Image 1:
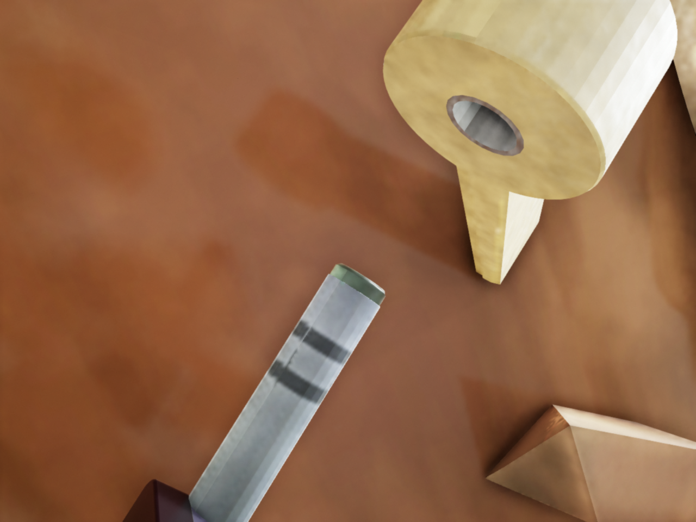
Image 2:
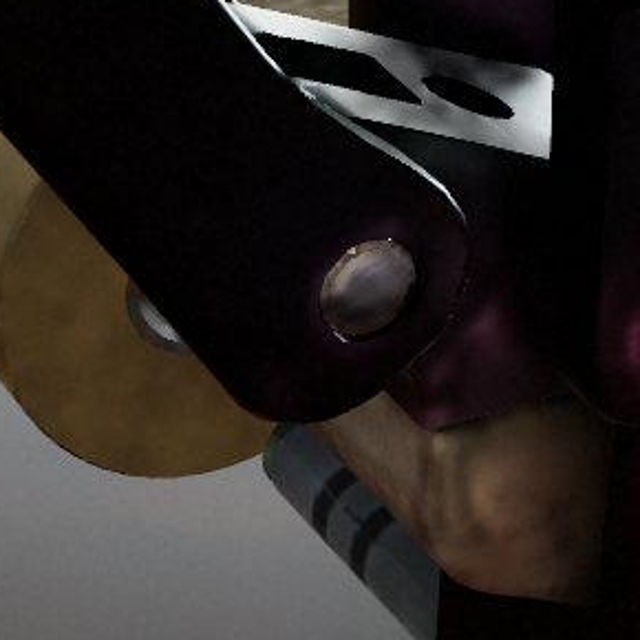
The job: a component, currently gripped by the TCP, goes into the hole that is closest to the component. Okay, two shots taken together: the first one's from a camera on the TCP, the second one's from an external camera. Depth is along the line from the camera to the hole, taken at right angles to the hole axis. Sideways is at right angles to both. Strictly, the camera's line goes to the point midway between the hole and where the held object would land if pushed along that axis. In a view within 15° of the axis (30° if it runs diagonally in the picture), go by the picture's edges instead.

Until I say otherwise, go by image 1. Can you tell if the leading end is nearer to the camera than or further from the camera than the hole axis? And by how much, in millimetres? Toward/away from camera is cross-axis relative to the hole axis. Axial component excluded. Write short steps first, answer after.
Image 1: leading end at x=362, y=276, hole at x=483, y=126
Image 2: leading end at x=307, y=444, hole at x=200, y=287
Let g be the gap along the axis, d the offset away from image 1's camera, and s the offset to the right in image 1
s ≈ -2.4 mm
In image 1 it looks 23.4 mm out along the axis: 0.89 g + 0.46 d + 0.01 s = 23.4
In image 2 it looks 13.3 mm out along the axis: 0.53 g + 0.82 d + 0.22 s = 13.3
Solving: g = 26.4 mm, d = -0.2 mm
=> Nearer, 0.2 mm
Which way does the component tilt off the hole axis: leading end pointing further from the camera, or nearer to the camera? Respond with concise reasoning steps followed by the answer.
If it were straight, the component would be seen about 81° from end-on
It's seen about 85° from end-on
Its rear end leans 85 - 81 = 4° further from the camera, so its leading end points nearer to the camera
=> Nearer
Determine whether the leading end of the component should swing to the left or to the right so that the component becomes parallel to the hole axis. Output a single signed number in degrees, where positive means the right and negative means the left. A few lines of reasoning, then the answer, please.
Leading end at x=362, y=276
30 mm back along its center line: x=234, y=482
If it were straight, that would be at x=225, y=482
The difference has a component of 7.1 px to the right
At about 8.24 px/mm, that's 7.1 / 8.24 = 0.9 mm
Its rear end leans asin(0.9 / 30) = 2° that way, so its leading end points to the left
=> 2
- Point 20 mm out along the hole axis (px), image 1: x=405, y=246
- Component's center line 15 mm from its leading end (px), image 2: x=406, y=547
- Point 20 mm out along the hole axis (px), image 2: x=301, y=393
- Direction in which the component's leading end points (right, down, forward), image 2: [-0.42, -0.43, 0.80]
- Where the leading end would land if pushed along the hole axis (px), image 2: x=172, y=299
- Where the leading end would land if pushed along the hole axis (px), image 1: x=469, y=116
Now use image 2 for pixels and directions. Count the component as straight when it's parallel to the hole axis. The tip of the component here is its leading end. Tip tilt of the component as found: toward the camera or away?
As found, the tip is tilted 5° toward the camera.
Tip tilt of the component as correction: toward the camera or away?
As correction, the tip should be tilted 5° away from the camera.
